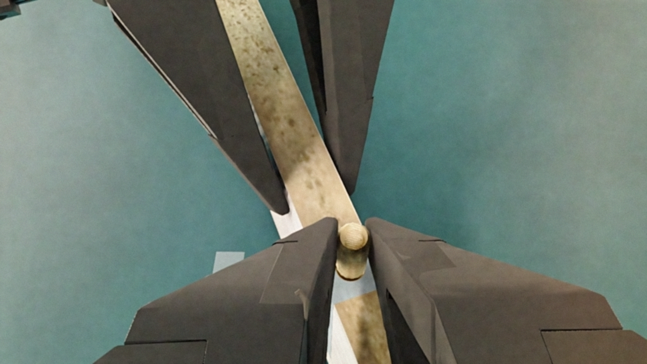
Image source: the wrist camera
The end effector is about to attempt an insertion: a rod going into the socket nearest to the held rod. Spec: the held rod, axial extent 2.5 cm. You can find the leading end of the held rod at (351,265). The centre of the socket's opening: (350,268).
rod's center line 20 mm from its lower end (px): (353,242)
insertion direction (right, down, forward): [0.01, 0.57, 0.82]
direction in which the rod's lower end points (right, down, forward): [0.01, 0.38, 0.92]
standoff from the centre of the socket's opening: 5.3 mm
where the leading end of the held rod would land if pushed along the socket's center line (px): (350,274)
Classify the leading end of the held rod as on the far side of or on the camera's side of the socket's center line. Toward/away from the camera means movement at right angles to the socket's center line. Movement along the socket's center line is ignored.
camera's side
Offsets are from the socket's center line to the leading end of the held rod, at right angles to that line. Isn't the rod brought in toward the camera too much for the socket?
Yes
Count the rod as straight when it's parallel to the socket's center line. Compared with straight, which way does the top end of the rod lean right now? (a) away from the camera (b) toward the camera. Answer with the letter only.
b
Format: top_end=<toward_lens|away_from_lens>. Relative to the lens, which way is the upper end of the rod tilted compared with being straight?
top_end=toward_lens
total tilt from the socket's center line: 12°
